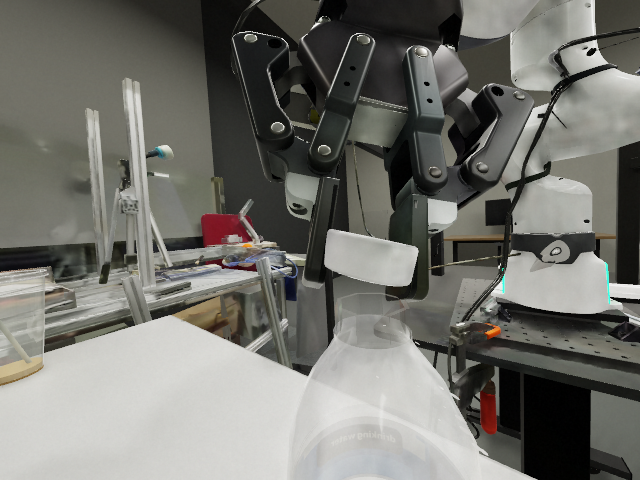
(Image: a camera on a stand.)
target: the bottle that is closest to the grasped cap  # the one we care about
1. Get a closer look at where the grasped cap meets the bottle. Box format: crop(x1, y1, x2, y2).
crop(310, 200, 460, 350)
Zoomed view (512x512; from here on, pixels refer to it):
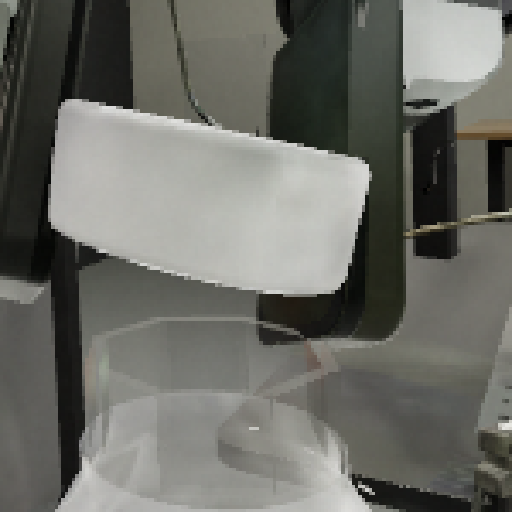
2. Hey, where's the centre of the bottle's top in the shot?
x=204, y=351
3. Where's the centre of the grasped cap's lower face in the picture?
x=183, y=247
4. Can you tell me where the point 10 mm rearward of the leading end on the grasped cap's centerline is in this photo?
x=205, y=148
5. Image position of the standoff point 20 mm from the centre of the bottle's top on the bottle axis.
x=195, y=144
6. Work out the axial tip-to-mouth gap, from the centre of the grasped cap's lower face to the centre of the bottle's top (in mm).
9.8 mm
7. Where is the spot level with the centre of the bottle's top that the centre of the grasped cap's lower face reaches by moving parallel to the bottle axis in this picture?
x=188, y=345
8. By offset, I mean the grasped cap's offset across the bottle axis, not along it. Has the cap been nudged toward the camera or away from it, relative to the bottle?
Away from it
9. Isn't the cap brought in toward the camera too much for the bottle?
No
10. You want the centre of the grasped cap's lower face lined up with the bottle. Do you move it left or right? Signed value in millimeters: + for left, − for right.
-1.5
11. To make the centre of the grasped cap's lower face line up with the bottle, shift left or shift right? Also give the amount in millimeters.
right, 1.5 mm
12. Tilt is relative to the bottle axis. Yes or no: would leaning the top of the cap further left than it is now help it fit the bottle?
yes
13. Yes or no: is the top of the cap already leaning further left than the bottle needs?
no
